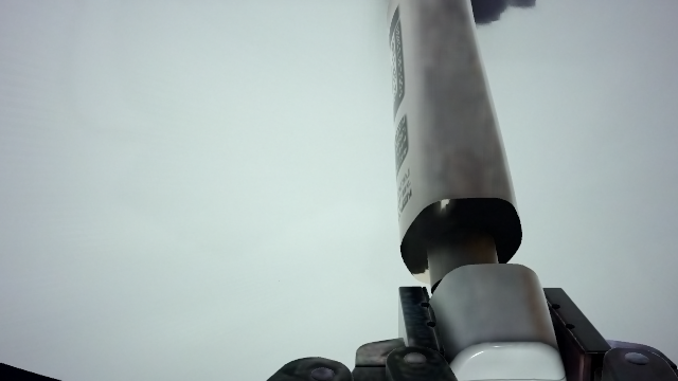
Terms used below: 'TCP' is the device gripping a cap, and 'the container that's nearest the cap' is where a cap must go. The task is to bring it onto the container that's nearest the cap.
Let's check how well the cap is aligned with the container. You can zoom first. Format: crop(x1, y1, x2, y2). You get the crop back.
crop(400, 201, 580, 381)
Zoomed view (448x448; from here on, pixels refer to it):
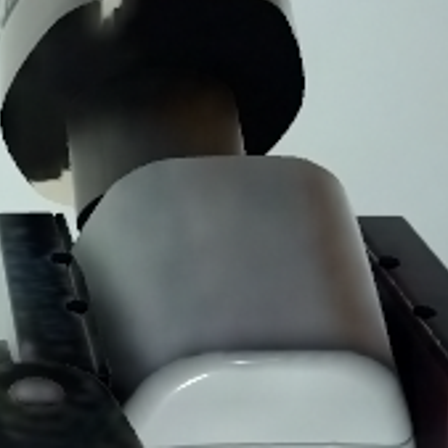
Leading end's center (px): (207, 312)

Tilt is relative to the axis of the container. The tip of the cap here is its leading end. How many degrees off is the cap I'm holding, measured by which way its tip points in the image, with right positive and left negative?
-3°

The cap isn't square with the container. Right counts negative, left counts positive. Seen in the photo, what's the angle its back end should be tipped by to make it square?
3°
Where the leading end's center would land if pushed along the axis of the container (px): (196, 241)
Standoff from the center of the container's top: 7.9 mm
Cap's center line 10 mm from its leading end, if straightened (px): (222, 407)
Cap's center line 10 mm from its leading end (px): (224, 393)

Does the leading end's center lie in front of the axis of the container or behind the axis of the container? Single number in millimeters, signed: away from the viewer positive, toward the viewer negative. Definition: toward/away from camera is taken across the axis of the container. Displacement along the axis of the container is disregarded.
6.1

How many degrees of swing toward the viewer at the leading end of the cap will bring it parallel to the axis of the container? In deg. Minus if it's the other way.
16

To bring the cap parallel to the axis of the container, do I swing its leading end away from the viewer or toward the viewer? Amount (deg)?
16° toward
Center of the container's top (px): (165, 219)
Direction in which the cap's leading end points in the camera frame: [0.01, -0.62, 0.78]
